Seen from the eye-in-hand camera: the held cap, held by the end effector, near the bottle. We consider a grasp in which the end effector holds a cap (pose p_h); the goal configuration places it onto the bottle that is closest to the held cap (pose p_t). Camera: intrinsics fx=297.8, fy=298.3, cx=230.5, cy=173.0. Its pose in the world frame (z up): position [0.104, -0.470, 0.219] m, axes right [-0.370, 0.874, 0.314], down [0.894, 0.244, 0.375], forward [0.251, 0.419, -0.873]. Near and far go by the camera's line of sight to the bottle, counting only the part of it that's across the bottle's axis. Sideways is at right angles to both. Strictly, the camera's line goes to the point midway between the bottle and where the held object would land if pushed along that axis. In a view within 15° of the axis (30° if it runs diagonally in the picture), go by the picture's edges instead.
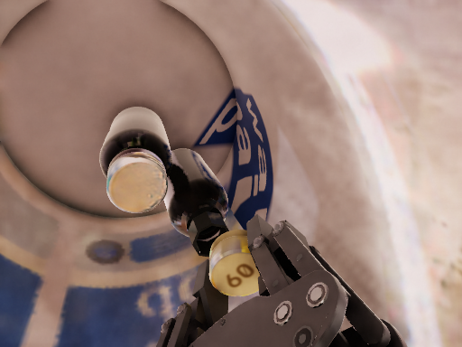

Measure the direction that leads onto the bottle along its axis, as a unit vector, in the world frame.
[0.00, 0.00, -1.00]

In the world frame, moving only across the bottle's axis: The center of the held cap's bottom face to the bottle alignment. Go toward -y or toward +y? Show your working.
Move to the right ≈ -9.3 mm, along [-0.69, 0.72, 0.00]
Move away from the viewer ≈ 3.1 mm, along [0.72, 0.69, 0.00]
y: -9.3 × 0.72 + 3.1 × 0.69 = -4.6 mm
Answer: -y

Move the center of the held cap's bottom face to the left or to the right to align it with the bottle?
Left

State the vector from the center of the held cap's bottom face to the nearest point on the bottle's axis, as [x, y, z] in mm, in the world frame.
[8.7, -4.5, 0.0]

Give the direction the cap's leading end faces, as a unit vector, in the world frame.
[-0.10, 0.28, -0.95]

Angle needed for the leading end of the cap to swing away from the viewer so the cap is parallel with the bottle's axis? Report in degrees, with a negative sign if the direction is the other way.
-8

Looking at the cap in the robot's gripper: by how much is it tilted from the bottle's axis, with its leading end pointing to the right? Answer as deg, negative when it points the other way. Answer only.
16

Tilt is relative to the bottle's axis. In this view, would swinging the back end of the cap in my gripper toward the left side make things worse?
Yes

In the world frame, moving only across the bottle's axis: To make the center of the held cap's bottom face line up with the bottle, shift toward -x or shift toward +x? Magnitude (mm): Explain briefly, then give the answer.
Move to the right ≈ -9.3 mm, along [-0.69, 0.72, 0.00]
Move away from the viewer ≈ 3.1 mm, along [0.72, 0.69, 0.00]
x: -9.3 × -0.69 + 3.1 × 0.72 = 8.6 mm
Answer: +x, 8.6 mm

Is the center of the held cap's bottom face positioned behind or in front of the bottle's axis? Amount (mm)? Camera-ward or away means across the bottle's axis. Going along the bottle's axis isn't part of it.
In front, 3.1 mm

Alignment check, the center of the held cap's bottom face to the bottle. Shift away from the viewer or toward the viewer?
Away

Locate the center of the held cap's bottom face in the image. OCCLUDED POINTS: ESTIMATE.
(238, 252)

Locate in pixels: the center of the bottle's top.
(212, 240)

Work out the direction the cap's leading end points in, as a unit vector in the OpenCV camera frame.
[-0.01, -0.38, 0.93]

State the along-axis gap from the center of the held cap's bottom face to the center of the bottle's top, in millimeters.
21.2 mm

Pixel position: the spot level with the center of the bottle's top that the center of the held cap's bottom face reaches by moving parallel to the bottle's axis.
(225, 228)
